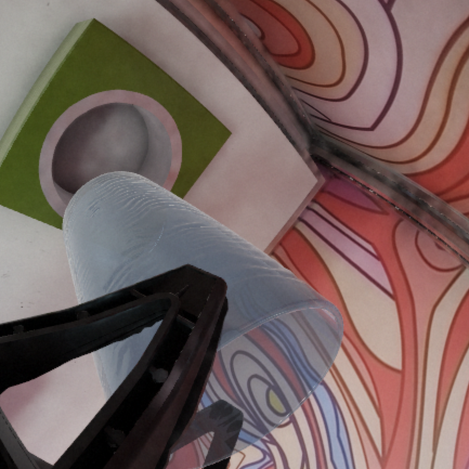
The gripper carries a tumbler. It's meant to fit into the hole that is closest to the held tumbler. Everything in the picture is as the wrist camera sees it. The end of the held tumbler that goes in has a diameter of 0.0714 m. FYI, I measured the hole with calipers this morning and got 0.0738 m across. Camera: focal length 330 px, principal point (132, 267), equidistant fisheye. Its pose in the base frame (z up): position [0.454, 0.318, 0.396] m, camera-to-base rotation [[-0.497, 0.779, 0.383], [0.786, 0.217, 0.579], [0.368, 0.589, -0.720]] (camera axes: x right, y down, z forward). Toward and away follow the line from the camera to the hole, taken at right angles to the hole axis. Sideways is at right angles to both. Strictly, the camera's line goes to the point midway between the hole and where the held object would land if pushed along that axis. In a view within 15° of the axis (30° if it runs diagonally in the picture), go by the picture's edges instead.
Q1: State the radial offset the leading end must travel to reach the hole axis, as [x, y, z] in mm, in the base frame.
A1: [-32.2, -17.9, 0.0]

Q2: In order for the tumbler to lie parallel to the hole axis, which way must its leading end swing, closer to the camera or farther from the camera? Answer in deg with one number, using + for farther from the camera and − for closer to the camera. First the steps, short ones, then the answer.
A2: Leading end at (116, 223)
50 mm back along its center line: (144, 263)
If it were straight, that would be at (148, 271)
The difference has a component of 8.1 px closer to the camera
At about 1.41 px/mm, that's 8.1 / 1.41 = 5.7 mm
Its back end leans asin(5.7 / 50) = 7° that way, so its leading end points farther from the camera
Final answer: -7

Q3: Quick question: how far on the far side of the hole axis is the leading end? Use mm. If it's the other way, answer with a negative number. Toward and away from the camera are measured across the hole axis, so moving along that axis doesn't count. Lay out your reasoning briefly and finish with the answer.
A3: Leading end at (116, 223), hole at (115, 164)
Gap along the axis ≈ 4.8 mm
Pushed straight in, it lands at (113, 219)
Its miss has a component of 42.1 px farther from the camera
Scale that way ≈ 1.4 px/mm
Offset = 42.1 / 1.4 = 30.1 mm
Final answer: 30.1

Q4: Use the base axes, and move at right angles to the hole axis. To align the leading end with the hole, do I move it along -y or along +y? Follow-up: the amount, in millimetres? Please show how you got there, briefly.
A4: Move right ≈ 21.3 mm, along [-0.90, 0.43, 0.00]
Move farther from the camera ≈ -30.1 mm, along [0.43, 0.90, 0.00]
y: 21.3 × 0.43 + -30.1 × 0.9 = -17.9 mm
Final answer: -y, 17.9 mm

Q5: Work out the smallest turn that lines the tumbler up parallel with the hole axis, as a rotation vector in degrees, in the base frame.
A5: [-5, 4, 0]

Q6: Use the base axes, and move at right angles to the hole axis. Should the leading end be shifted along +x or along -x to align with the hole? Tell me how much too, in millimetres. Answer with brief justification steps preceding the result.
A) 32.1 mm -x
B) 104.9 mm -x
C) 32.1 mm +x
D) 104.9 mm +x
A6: Move right ≈ 21.3 mm, along [-0.90, 0.43, 0.00]
Move farther from the camera ≈ -30.1 mm, along [0.43, 0.90, 0.00]
x: 21.3 × -0.9 + -30.1 × 0.43 = -32.1 mm
Final answer: A
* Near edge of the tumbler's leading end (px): (83, 184)
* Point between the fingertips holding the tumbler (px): (223, 360)
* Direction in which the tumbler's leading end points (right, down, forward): [-0.33, -0.51, 0.80]
